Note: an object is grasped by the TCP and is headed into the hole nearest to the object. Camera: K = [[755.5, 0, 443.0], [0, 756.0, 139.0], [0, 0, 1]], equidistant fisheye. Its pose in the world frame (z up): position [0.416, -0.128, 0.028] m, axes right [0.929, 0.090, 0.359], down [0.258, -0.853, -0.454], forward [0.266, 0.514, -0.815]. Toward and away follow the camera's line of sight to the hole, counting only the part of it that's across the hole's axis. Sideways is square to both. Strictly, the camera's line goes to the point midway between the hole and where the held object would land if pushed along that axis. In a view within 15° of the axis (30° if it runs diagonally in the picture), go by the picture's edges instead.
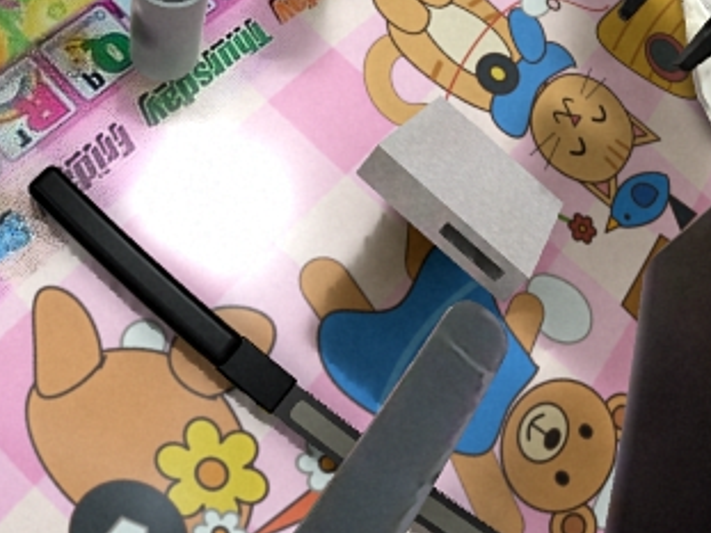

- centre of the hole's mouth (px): x=471, y=252
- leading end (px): x=488, y=314
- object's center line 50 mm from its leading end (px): x=400, y=457
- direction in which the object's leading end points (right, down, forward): [0.42, -0.47, 0.78]
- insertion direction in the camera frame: [0.31, -0.29, 0.91]
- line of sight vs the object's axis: 48 deg
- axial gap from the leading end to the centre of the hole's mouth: 3 mm
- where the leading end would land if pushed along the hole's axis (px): x=491, y=309
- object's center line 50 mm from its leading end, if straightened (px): x=425, y=432

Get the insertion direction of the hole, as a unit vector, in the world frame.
[0.45, 0.74, -0.49]

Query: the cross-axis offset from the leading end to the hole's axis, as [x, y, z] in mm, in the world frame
[-9.9, 11.3, 8.0]

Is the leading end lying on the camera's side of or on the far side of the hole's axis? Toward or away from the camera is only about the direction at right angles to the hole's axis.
far side

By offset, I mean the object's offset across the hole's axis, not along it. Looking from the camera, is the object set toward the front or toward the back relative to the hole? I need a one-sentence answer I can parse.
It is set toward the back.

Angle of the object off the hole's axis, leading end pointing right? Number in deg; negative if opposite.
2

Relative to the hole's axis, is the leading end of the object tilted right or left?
right

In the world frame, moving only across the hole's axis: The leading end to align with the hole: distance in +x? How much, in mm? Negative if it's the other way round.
-10

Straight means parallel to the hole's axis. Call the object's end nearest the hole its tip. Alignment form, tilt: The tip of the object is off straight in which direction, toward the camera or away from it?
The tip is off straight by 14° toward the camera.

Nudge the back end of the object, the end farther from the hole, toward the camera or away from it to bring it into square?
Toward the camera

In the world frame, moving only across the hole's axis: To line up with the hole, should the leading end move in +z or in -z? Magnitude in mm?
+z, 8 mm
